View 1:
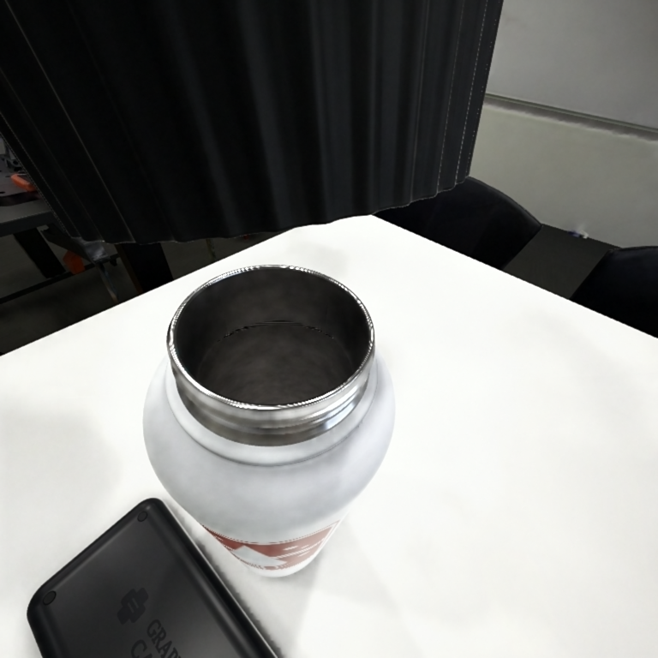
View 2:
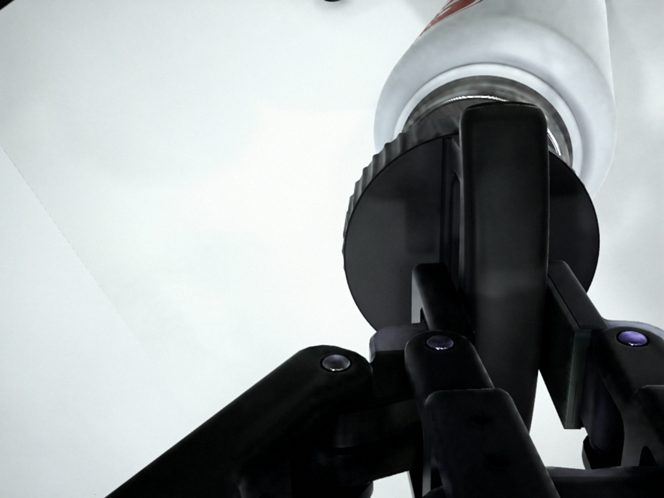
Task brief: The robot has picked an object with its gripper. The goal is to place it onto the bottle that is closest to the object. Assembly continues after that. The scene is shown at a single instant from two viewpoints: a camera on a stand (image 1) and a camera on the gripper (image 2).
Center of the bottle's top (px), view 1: [277, 319]
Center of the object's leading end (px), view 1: [277, 186]
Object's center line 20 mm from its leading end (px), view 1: [250, 44]
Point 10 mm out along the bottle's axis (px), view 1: [277, 292]
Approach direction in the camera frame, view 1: [-0.12, 0.69, 0.71]
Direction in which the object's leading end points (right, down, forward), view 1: [0.10, 0.82, 0.57]
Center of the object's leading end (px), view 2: [459, 226]
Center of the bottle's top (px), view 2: [476, 177]
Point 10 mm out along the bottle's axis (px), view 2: [472, 189]
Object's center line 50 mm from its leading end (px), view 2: [487, 304]
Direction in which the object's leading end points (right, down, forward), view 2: [0.03, -0.39, 0.92]
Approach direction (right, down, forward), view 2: [0.29, -0.48, 0.83]
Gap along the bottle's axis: 36.5 mm
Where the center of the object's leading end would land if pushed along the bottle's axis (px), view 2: [475, 177]
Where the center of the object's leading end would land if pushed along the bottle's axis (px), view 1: [278, 320]
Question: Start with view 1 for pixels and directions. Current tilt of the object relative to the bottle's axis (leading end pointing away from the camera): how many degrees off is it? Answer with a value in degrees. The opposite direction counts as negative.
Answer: -13
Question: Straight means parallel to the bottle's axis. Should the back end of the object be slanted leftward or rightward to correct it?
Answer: It should be slanted rightward.
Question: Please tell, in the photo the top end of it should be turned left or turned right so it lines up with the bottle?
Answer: right
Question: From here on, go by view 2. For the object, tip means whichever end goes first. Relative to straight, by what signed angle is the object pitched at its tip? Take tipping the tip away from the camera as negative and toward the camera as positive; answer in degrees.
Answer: -10°
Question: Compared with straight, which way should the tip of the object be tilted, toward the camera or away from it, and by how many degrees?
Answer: Toward the camera, 10°
